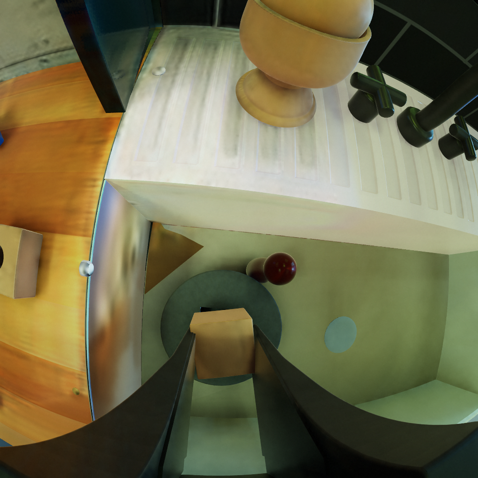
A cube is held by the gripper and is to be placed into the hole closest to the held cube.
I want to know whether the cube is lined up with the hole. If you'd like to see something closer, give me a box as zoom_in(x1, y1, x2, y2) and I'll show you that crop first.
zoom_in(170, 290, 270, 390)
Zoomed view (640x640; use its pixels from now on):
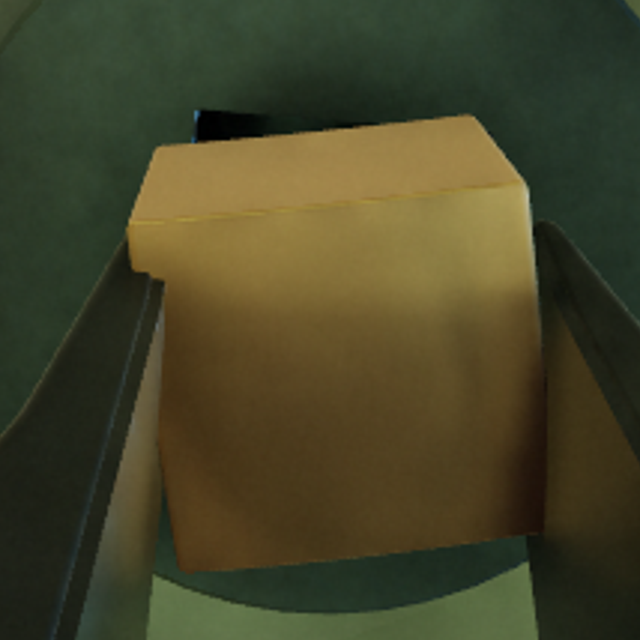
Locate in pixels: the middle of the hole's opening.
(333, 264)
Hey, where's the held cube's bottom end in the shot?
(332, 281)
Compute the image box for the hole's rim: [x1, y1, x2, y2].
[173, 108, 495, 409]
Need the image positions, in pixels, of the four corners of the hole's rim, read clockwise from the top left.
(194, 108), (495, 132), (468, 409), (173, 389)
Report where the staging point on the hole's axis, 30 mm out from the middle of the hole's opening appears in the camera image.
(354, 347)
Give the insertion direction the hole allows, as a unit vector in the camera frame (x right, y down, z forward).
[-0.12, 0.14, 0.98]
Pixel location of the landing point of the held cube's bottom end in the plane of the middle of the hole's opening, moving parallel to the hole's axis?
(324, 250)
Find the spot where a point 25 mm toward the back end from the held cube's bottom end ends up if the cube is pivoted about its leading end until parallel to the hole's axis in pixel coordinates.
(350, 359)
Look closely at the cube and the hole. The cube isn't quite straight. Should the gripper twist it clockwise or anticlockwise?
clockwise
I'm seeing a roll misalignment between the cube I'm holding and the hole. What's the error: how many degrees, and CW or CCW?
11° CCW
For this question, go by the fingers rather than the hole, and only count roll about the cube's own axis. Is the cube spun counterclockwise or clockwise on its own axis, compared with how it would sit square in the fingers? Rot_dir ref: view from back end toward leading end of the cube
Counterclockwise
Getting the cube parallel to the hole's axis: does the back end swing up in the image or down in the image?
Up
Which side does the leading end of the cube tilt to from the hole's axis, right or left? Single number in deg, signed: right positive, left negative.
1
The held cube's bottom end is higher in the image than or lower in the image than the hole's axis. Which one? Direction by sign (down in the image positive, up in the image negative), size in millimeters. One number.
-2
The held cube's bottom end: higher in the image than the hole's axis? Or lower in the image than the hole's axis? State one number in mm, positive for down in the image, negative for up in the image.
-2
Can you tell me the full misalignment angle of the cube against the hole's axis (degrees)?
2 degrees
